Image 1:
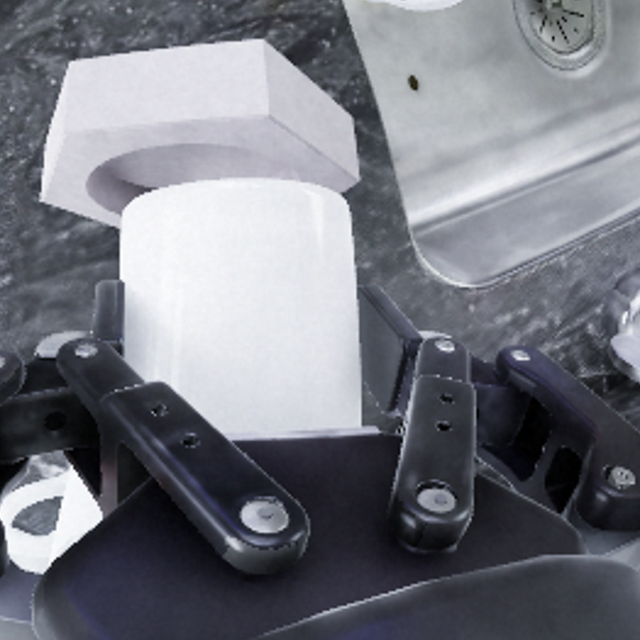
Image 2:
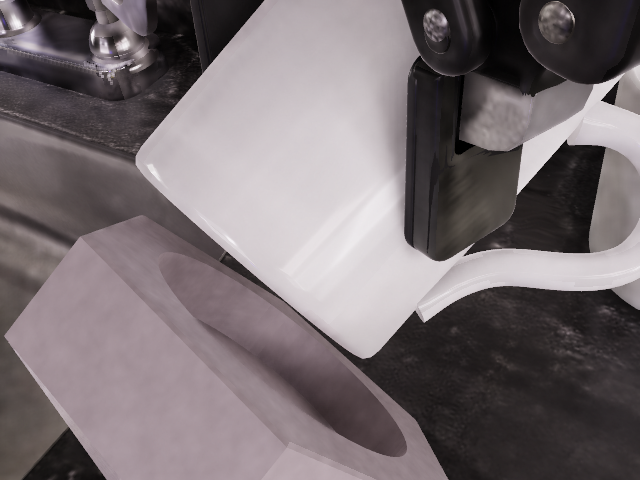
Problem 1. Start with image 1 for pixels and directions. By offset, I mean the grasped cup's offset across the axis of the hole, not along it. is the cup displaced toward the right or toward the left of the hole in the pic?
toward the right
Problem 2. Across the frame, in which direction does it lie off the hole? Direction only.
right
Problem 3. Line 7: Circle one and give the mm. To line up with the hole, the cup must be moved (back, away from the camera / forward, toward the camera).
Back, away from the camera, 13.1 mm
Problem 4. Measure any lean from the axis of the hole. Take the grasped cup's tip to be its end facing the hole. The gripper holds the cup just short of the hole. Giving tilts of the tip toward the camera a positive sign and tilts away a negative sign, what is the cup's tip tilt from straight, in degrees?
+6°
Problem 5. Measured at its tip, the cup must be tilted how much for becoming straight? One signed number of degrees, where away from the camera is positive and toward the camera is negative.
+6°
